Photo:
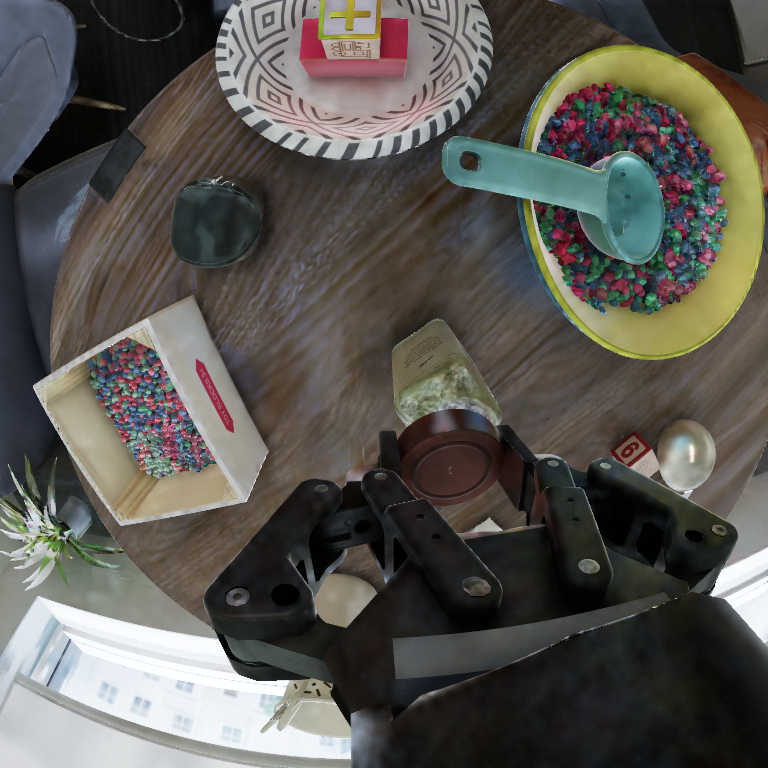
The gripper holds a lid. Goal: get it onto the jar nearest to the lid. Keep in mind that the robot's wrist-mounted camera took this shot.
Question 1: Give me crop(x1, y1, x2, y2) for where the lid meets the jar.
crop(360, 360, 540, 540)
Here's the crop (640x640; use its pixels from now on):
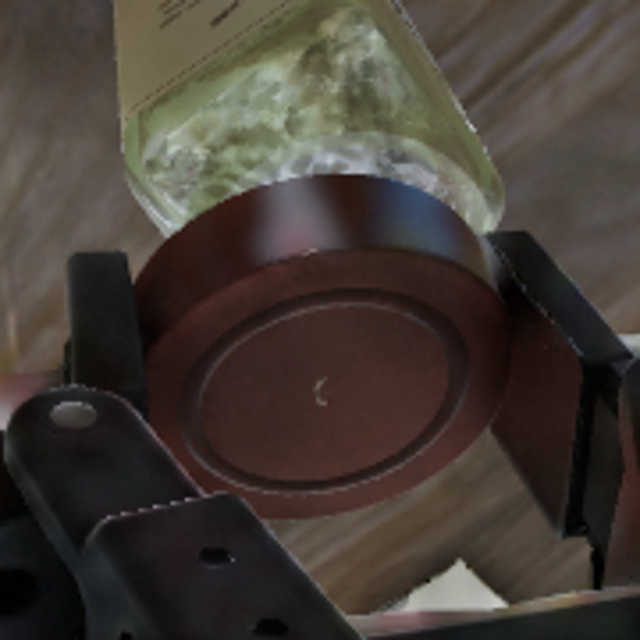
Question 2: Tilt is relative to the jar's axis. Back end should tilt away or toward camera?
toward
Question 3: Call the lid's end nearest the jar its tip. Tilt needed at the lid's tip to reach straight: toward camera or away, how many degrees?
Away, 11.3°
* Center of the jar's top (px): (347, 269)
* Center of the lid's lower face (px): (307, 322)
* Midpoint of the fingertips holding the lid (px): (294, 315)
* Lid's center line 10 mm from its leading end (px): (322, 383)
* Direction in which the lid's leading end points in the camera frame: [-0.05, -0.57, 0.82]
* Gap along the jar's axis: 11.2 mm
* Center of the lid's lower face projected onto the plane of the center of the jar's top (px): (294, 273)
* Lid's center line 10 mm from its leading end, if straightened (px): (319, 371)
